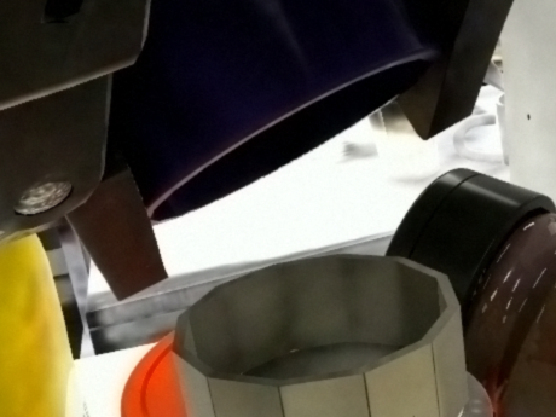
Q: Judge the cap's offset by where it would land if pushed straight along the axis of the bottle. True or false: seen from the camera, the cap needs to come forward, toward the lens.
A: True

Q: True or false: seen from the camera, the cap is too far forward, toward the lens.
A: False

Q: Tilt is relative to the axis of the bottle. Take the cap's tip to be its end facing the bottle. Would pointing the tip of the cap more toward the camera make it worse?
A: Yes

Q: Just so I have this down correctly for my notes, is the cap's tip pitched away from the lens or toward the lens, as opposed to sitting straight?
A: Toward

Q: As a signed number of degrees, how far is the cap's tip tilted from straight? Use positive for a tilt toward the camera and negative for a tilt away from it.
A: +23.0°

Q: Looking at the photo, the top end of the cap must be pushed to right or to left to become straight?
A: right
